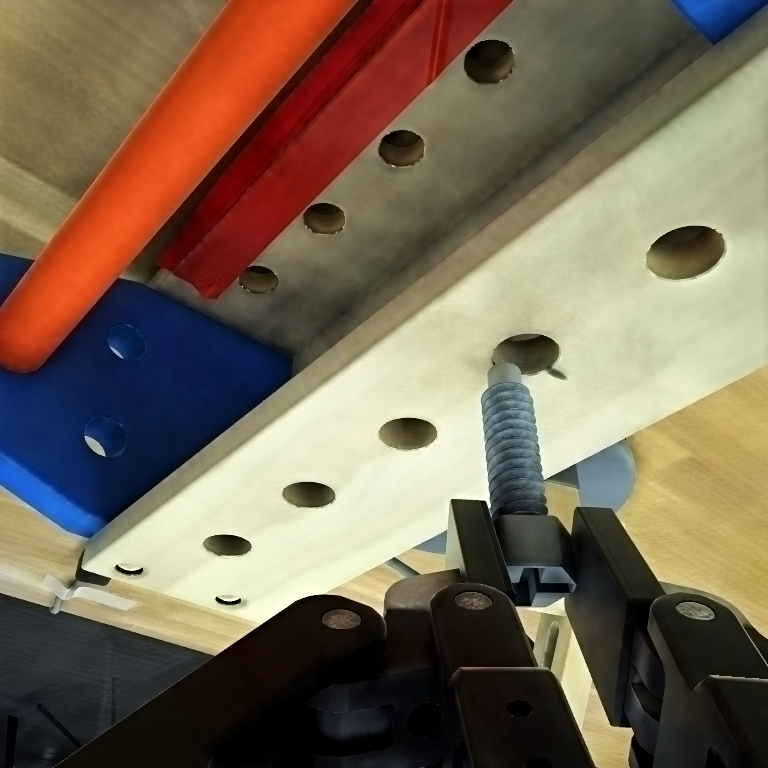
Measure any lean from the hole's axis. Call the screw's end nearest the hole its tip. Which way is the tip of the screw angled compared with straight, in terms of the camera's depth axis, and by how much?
Away from the camera, 2.0°
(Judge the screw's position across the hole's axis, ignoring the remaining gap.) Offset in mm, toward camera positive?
-2 mm
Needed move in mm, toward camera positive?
2 mm
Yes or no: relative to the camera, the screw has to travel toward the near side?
Yes
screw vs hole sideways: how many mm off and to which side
5 mm, left
